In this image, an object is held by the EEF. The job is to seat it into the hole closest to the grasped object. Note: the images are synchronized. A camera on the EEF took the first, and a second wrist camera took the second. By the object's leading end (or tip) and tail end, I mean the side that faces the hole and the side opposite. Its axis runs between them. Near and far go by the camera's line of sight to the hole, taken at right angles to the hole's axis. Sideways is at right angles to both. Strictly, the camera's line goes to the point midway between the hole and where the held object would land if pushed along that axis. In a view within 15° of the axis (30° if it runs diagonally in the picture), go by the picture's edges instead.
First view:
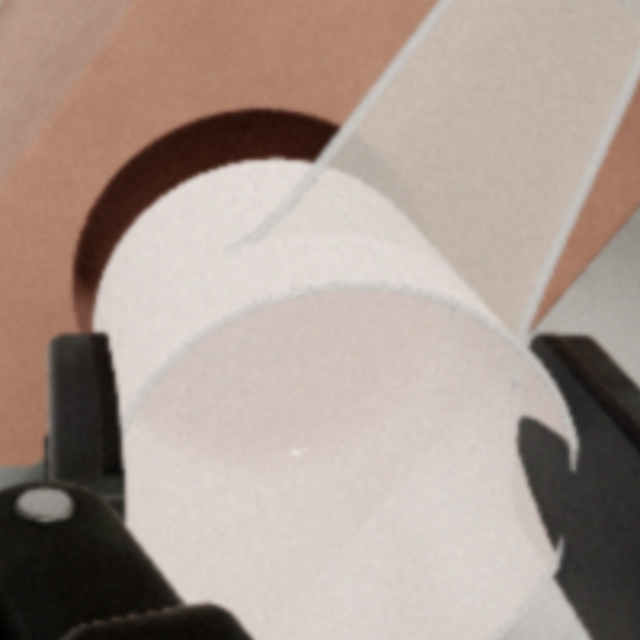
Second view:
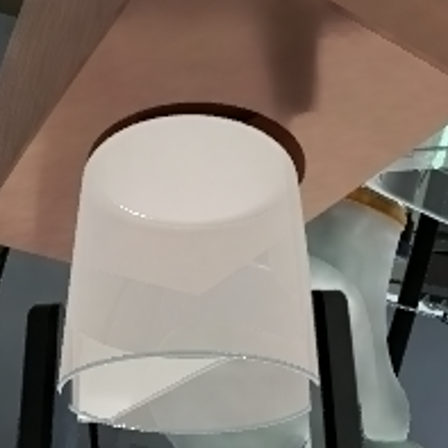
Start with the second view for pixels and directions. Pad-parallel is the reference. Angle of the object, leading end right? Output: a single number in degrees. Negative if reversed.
1

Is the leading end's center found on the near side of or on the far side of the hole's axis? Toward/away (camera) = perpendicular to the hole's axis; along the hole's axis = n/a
near side

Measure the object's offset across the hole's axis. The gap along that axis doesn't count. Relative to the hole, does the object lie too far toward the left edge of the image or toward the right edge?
It lies too far toward the left edge.

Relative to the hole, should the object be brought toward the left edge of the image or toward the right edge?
It should be brought toward the right edge.

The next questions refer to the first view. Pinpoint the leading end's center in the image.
[262, 315]

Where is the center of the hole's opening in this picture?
[250, 281]

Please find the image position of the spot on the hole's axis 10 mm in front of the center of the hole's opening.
[263, 311]

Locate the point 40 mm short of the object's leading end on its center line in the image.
[324, 465]

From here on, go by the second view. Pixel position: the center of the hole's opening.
[196, 172]

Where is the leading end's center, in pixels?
[190, 174]

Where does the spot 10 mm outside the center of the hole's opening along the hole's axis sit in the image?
[196, 212]

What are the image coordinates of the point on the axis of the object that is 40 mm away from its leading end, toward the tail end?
[190, 358]

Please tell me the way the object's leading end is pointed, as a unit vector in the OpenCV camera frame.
[0.02, -0.90, 0.43]

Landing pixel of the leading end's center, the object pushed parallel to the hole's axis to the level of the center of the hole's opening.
[190, 163]

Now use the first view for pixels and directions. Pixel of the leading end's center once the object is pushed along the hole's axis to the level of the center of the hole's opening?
[258, 306]
